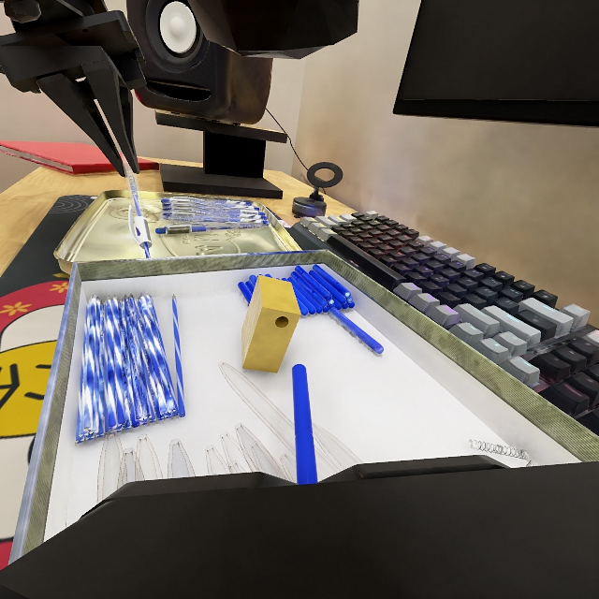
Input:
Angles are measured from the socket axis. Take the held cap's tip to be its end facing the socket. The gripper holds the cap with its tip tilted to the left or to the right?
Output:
The tip is tilted to the right.
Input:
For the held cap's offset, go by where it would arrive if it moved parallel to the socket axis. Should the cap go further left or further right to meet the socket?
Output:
left
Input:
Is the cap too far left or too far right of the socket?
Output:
right
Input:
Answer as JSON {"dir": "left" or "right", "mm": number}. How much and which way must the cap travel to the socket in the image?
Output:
{"dir": "left", "mm": 3}
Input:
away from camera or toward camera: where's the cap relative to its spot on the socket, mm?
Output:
away from camera, 2 mm
